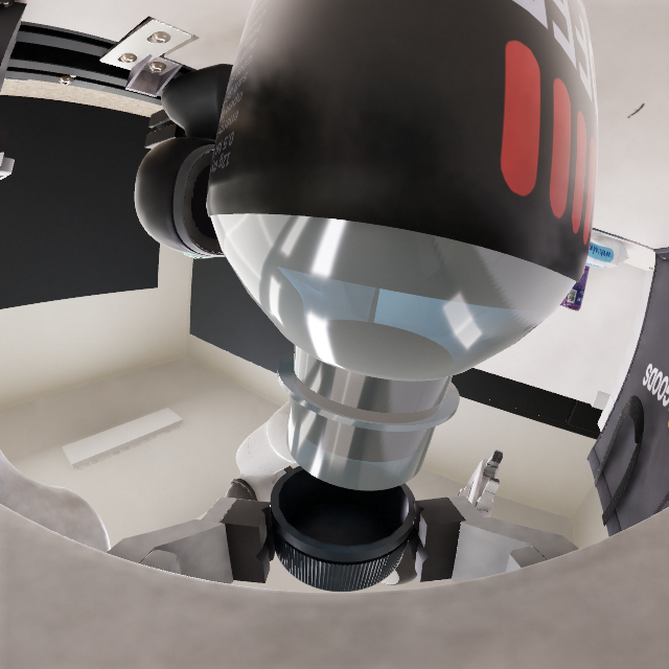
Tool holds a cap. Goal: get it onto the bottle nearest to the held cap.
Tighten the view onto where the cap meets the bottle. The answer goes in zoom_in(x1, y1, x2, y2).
zoom_in(210, 350, 470, 610)
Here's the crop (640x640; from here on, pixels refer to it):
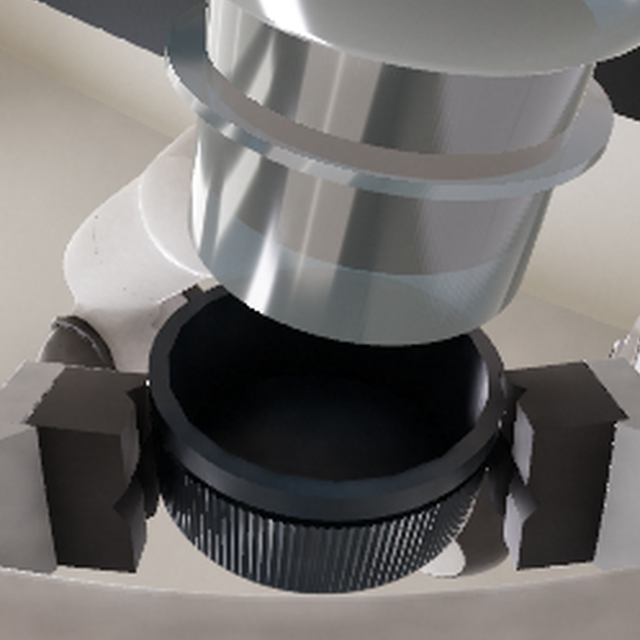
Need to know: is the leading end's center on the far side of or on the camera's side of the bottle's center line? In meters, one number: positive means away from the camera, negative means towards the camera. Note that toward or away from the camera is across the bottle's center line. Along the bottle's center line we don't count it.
0.001
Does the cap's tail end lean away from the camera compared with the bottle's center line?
No
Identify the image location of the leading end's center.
[329, 364]
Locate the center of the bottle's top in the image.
[358, 228]
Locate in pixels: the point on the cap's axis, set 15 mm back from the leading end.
[319, 454]
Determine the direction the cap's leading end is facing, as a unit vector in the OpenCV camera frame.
[0.07, -0.97, -0.21]
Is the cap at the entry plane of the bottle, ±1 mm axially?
No
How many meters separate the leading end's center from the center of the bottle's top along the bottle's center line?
0.019 m
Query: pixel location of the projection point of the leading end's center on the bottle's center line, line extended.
[326, 367]
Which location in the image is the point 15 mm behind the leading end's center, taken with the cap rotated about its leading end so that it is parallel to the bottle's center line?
[308, 447]
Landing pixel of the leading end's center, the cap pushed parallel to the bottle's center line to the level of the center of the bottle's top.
[362, 225]
